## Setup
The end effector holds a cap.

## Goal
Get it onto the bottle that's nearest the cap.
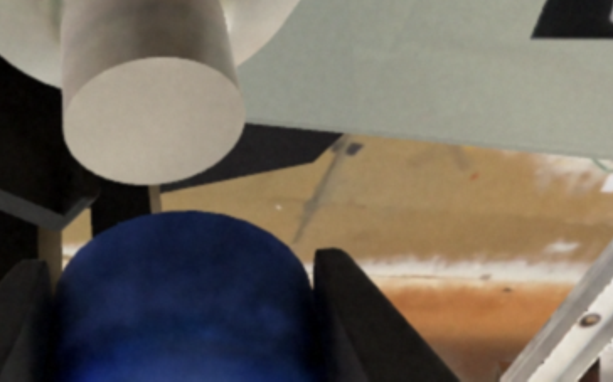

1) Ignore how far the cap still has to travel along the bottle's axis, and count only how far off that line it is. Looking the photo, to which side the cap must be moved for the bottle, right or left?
Left
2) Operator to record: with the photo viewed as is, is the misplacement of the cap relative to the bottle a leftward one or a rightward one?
Rightward
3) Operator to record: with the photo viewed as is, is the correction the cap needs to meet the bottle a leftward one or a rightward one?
Leftward
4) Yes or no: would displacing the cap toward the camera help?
No
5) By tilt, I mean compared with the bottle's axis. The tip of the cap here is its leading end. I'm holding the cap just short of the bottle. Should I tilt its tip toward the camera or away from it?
Toward the camera.
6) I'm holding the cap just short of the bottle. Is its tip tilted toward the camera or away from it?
Away from the camera.
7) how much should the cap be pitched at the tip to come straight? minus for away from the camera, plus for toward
+11°
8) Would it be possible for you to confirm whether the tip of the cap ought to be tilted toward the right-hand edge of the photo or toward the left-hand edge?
It ought to be tilted toward the left-hand edge.
